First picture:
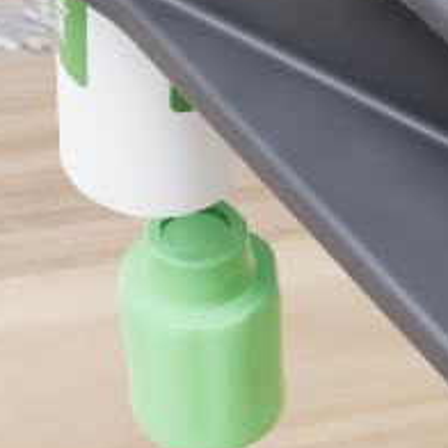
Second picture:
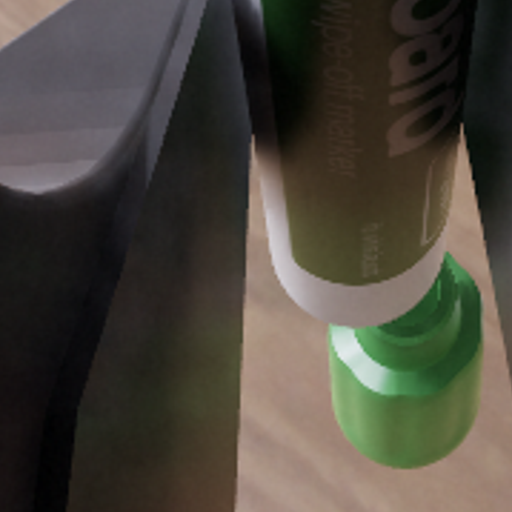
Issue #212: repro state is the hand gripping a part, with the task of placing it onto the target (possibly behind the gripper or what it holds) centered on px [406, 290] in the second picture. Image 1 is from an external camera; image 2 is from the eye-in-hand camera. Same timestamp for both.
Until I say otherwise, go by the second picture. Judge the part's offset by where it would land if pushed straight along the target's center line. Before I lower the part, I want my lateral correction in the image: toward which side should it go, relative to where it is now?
The right.
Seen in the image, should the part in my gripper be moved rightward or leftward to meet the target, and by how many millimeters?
Rightward, 5 mm
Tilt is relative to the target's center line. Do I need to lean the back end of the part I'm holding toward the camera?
No.
